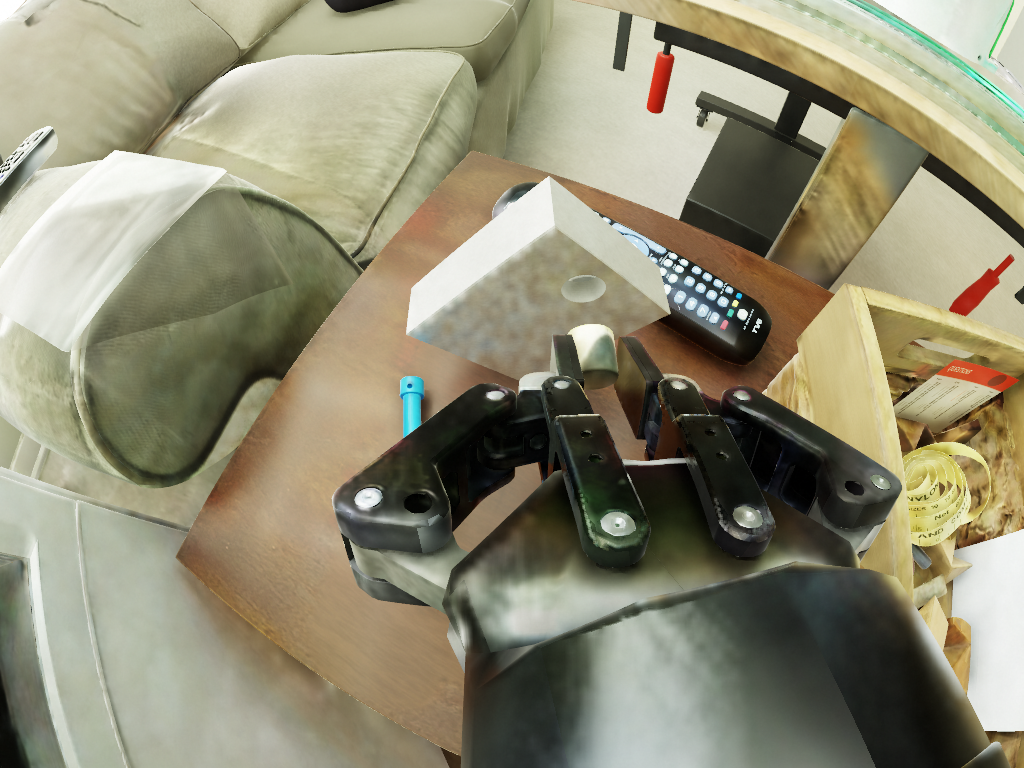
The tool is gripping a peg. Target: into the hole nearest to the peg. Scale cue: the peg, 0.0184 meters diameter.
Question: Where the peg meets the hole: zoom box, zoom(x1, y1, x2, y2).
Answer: zoom(510, 210, 720, 420)
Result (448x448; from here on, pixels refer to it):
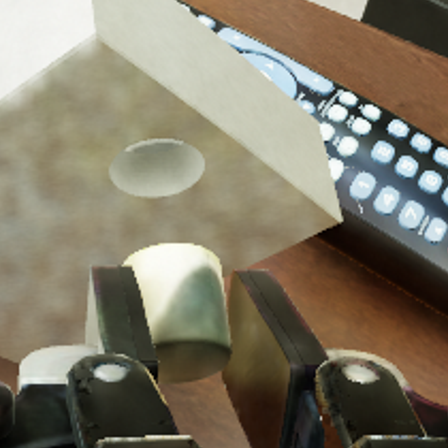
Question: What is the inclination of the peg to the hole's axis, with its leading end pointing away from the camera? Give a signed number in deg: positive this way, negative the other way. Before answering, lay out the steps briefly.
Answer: Leading end at (169, 266)
10 mm back along its center line: (174, 315)
If it were straight, that would be at (174, 314)
The difference has a component of 0.6 px farther from the camera
At about 2.73 px/mm, that's 0.6 / 2.73 = 0.2 mm
Its rear end leans asin(0.2 / 10) = 1° that way, so its leading end points closer to the camera
Answer: -1
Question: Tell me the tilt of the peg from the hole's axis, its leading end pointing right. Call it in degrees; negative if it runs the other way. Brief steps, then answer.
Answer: Leading end at (169, 266)
10 mm back along its center line: (174, 315)
If it were straight, that would be at (174, 314)
The difference has a component of 0.1 px left
At about 5.65 px/mm, that's 0.1 / 5.65 = 0.0 mm
Its rear end leans asin(0.0 / 10) = 0° that way
Answer: 0
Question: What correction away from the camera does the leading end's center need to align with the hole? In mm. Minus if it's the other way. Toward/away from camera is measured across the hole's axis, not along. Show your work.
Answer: Leading end at (169, 266), hole at (157, 169)
Gap along the axis ≈ 27.3 mm
Pushed straight in, it lands at (154, 148)
Its miss has a component of 20.5 px closer to the camera
Scale that way ≈ 3.07 px/mm
Offset = 20.5 / 3.07 = 6.7 mm
Answer: +6.7
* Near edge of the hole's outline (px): (153, 139)
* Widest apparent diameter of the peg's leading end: 101 px
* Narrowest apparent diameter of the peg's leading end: 51 px
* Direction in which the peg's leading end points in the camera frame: [-0.02, -0.91, 0.42]
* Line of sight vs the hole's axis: 53 degrees
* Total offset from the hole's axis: 6.7 mm
